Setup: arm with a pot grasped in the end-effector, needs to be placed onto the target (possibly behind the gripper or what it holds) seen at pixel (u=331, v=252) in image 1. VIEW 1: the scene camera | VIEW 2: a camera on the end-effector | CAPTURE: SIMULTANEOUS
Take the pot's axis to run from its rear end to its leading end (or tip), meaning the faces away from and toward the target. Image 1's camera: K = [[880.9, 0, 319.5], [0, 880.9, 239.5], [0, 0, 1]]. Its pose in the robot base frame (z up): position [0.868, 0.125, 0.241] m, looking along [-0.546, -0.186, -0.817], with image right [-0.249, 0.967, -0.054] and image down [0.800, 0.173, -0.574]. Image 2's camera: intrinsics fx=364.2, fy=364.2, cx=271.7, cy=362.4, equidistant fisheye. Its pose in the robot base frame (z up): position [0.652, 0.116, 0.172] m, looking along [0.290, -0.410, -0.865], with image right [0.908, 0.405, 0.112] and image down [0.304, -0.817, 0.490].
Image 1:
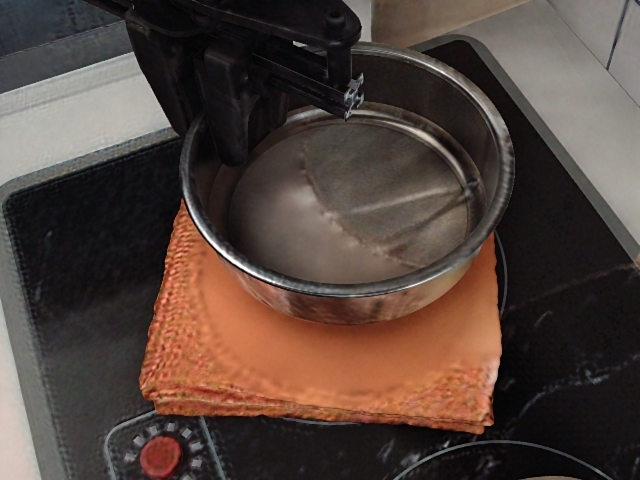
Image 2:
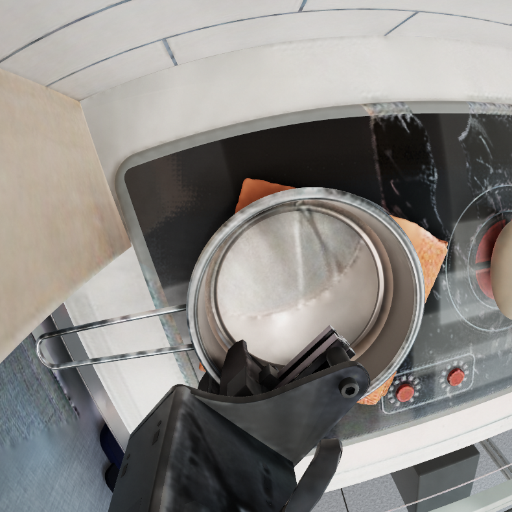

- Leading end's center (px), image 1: (347, 212)
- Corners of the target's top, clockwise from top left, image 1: (198, 120), (498, 133), (502, 423), (130, 395)
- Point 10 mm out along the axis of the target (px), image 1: (329, 234)
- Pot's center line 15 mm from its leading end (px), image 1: (346, 183)
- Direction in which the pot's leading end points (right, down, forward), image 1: [0.04, 0.58, 0.81]
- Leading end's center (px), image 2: (300, 293)
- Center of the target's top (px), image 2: (324, 305)
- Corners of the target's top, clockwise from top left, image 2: (244, 167), (450, 238), (377, 408), (195, 377)
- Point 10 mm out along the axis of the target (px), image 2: (329, 313)
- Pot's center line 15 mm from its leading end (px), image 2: (306, 303)
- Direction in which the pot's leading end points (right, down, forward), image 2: [-0.11, -0.48, 0.87]
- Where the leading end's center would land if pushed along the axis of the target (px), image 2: (299, 291)
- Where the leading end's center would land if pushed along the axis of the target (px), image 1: (347, 217)
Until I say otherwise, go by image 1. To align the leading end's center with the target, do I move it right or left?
Left
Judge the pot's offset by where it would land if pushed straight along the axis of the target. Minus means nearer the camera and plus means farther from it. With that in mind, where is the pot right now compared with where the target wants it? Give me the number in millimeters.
+13.6 mm
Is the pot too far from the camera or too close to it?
Too far from the camera, by 13.6 mm.
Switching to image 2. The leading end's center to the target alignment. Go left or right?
Right
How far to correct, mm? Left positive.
-12.7 mm
